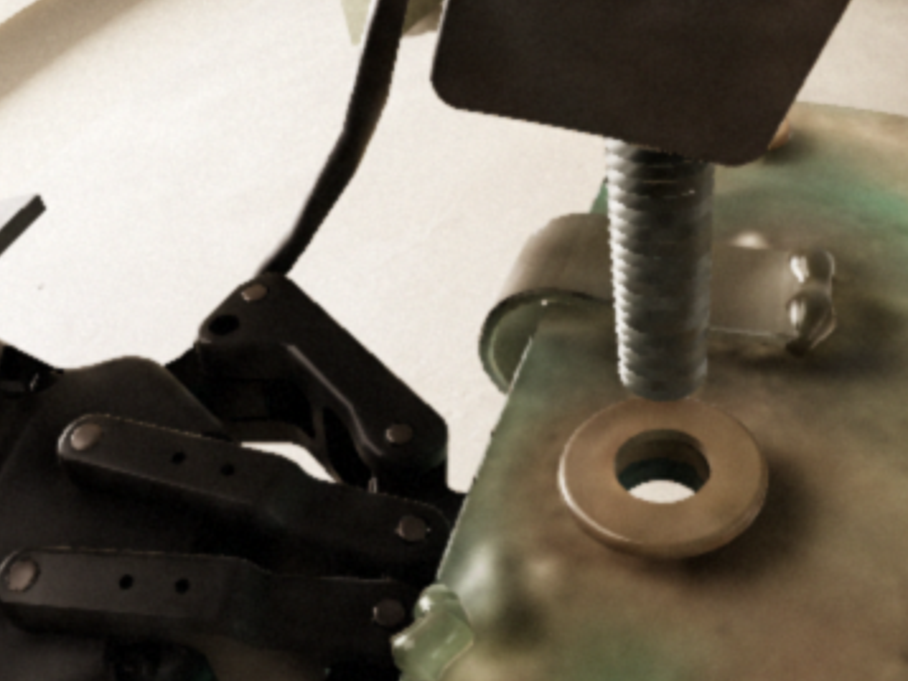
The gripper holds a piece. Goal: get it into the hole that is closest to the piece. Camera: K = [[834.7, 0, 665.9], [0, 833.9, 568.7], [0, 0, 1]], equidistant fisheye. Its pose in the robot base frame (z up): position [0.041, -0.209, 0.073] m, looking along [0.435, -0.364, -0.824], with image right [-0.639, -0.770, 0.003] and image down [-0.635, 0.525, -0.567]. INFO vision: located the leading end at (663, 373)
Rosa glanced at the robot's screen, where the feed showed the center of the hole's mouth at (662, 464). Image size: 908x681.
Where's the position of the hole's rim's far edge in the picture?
(662, 428)
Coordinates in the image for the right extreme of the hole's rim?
(712, 464)
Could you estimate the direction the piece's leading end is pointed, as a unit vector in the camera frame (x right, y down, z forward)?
[0.01, 0.48, 0.87]
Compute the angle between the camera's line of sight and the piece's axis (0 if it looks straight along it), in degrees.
42 degrees
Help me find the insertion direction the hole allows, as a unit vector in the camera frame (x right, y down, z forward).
[0.00, 0.57, 0.82]
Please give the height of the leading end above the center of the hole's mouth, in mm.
11.4 mm
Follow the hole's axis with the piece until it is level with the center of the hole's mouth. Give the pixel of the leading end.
(663, 447)
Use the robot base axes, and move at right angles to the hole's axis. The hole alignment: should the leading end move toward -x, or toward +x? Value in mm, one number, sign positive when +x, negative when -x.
-2.0
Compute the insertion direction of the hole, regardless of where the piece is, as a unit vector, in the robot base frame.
[0.00, 0.00, -1.00]
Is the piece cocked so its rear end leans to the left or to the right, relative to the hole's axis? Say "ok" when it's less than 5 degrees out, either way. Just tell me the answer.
ok
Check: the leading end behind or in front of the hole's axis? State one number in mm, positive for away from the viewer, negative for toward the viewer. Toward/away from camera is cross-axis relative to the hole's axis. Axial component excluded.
+2.6
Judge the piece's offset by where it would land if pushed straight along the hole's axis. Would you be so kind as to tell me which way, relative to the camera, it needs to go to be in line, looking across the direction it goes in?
Toward the camera
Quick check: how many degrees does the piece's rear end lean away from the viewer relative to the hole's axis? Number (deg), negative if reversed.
-6
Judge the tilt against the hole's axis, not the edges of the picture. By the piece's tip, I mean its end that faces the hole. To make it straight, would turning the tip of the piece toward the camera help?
Yes
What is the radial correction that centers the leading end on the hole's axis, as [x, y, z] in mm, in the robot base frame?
[-2.0, 1.7, 0.0]
